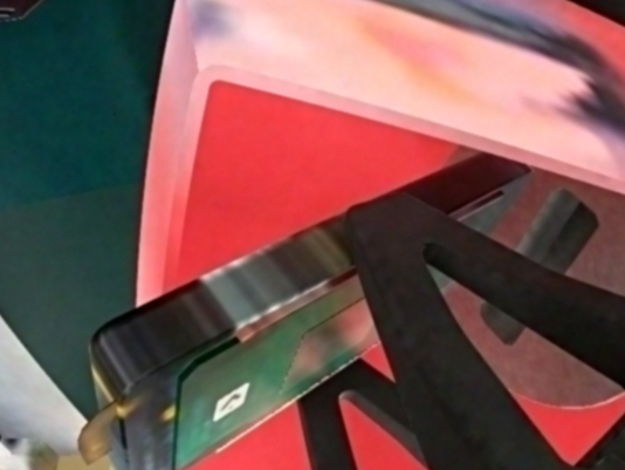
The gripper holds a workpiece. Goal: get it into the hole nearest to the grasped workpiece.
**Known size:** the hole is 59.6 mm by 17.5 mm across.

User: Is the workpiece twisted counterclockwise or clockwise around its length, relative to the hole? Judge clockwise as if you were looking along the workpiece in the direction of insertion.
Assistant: clockwise
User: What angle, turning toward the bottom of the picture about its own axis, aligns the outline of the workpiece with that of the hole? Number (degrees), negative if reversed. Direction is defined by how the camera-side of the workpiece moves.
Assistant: -6
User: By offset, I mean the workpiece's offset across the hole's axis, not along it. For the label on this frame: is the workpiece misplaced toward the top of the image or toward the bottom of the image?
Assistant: Top
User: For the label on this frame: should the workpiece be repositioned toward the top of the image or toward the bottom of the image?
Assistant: Bottom
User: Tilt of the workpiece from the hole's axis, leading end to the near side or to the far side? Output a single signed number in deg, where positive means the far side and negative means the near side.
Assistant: 1
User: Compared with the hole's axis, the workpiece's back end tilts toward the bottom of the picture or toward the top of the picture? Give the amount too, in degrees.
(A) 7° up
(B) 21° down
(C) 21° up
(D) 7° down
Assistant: D
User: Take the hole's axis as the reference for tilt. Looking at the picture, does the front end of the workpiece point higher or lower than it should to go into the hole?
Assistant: higher
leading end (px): (477, 221)
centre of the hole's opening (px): (532, 271)
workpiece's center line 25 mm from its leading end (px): (421, 254)
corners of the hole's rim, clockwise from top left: (558, 180), (602, 220), (509, 349), (475, 313)
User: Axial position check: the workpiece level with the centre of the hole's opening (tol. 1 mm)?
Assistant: no
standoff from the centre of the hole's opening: 18.9 mm
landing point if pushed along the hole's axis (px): (516, 208)
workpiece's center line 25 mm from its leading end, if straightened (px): (414, 243)
